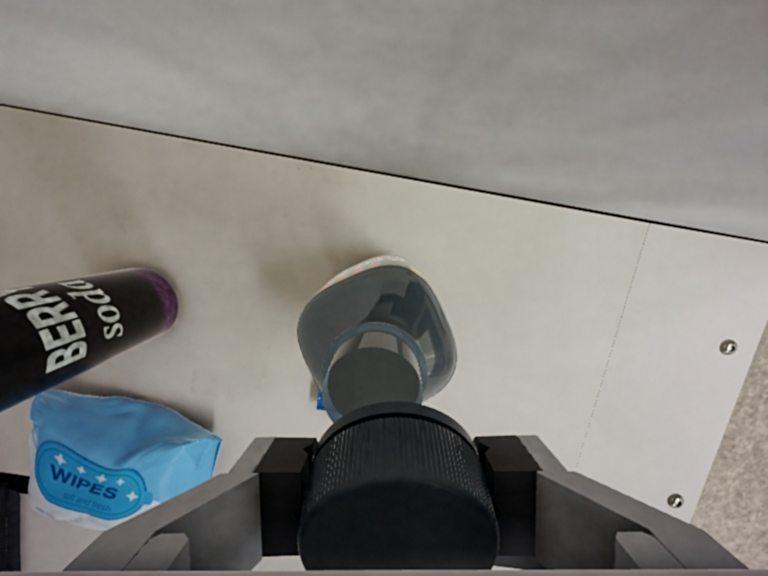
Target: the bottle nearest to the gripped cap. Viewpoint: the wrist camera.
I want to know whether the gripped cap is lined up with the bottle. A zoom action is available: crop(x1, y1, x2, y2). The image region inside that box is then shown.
crop(220, 286, 510, 576)
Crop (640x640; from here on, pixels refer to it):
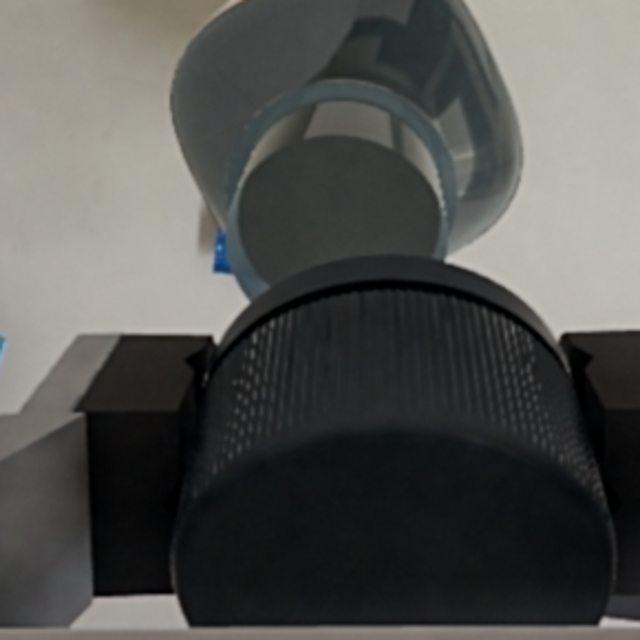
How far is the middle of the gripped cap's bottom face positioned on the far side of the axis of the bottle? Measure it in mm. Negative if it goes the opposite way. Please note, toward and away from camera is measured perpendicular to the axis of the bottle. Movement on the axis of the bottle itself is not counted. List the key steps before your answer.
Leading end at (387, 404), bottle at (336, 241)
Gap along the axis ≈ 31.1 mm
Pushed straight on, it lands at (384, 259)
Its miss has a component of 15.6 px further from the camera
Scale that way ≈ 6.35 px/mm
Offset = 15.6 / 6.35 = 2.5 mm
=> 2.5
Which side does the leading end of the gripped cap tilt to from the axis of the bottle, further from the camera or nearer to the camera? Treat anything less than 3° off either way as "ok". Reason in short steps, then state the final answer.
Leading end at (387, 404)
10 mm back along its center line: (390, 492)
If it were straight, that would be at (389, 477)
The difference has a component of 16.8 px further from the camera
At about 9.26 px/mm, that's 16.8 / 9.26 = 1.8 mm
Its tail end leans asin(1.8 / 10) = 10° that way, so its leading end points nearer to the camera
=> Nearer
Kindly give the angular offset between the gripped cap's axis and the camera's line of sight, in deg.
48°
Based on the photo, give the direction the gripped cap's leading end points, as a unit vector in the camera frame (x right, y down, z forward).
[0.00, -0.35, 0.94]
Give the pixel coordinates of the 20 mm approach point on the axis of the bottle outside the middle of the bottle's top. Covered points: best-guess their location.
(328, 320)
